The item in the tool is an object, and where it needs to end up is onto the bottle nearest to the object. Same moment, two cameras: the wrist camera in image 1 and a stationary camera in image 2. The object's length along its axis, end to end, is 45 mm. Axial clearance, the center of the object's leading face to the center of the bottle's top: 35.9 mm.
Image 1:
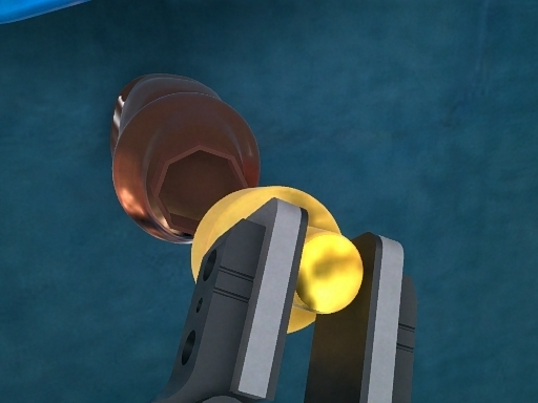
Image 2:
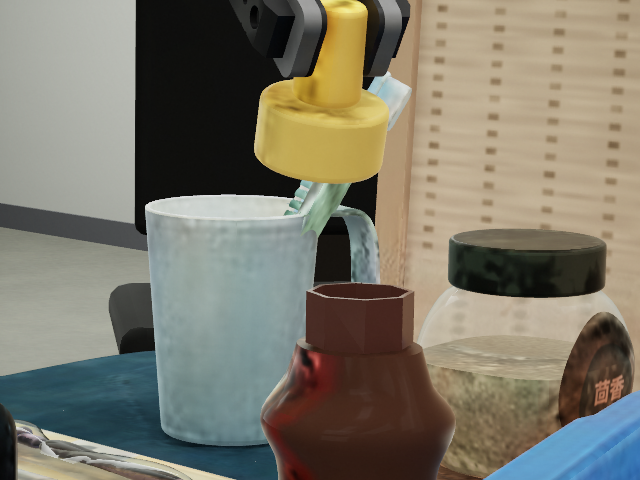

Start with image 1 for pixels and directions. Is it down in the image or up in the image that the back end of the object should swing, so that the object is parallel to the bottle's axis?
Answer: down
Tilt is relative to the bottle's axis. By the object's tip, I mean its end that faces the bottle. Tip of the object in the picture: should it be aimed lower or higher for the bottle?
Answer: higher
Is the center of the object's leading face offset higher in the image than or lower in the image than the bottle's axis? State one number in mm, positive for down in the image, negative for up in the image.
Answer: 8.7
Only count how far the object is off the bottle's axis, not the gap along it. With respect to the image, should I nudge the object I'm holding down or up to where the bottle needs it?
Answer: up
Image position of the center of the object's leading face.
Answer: [255, 255]
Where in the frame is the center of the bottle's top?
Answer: [201, 193]
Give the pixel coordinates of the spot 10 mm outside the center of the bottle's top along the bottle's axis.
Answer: [206, 200]
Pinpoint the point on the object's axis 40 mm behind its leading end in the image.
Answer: [317, 270]
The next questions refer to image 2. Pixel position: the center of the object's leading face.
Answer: [317, 161]
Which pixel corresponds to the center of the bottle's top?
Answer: [360, 290]
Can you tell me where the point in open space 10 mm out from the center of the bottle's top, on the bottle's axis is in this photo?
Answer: [361, 255]
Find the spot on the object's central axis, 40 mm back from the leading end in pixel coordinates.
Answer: [335, 22]
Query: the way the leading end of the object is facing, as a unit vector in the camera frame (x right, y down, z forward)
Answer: [-0.12, 0.92, 0.38]
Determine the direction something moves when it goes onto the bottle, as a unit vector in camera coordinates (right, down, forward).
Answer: [-0.02, 0.99, 0.15]
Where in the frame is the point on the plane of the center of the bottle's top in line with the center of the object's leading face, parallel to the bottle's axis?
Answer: [315, 290]
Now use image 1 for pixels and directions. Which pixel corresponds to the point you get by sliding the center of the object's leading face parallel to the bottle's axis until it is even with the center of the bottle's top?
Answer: [230, 218]
